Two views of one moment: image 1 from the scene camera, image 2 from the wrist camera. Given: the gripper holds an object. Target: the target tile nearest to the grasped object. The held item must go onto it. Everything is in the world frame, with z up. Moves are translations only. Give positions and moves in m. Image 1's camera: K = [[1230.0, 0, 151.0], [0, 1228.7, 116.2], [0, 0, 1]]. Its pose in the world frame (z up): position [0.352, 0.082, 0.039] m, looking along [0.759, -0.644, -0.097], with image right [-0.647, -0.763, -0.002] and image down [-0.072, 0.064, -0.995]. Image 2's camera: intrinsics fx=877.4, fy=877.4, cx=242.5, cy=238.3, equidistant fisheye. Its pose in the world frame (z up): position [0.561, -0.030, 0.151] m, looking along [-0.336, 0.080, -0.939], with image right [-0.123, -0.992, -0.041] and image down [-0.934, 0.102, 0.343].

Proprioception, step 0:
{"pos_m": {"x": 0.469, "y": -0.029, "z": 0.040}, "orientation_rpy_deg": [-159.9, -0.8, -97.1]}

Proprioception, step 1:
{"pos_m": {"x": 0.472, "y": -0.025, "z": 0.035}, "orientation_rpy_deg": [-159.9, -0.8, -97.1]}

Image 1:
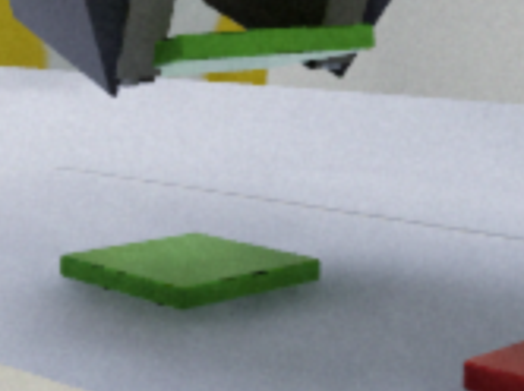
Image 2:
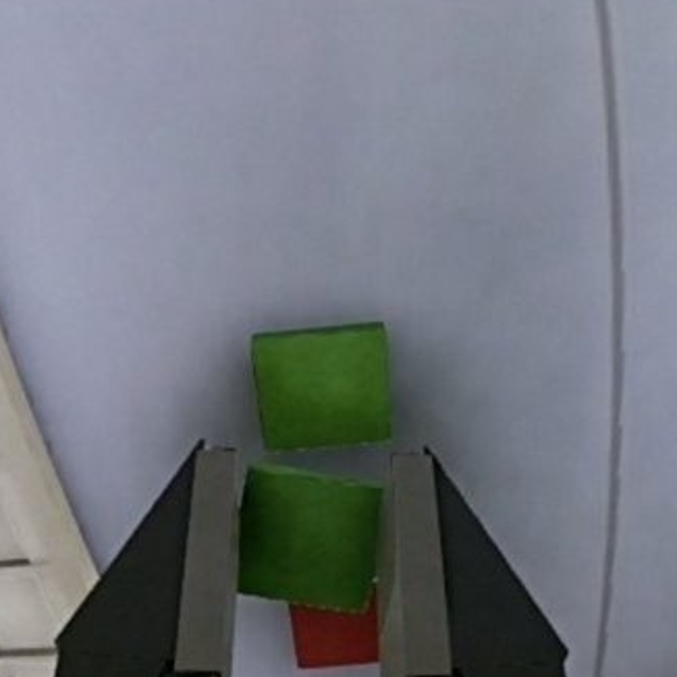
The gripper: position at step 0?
{"x": 0.469, "y": -0.029, "z": 0.040}
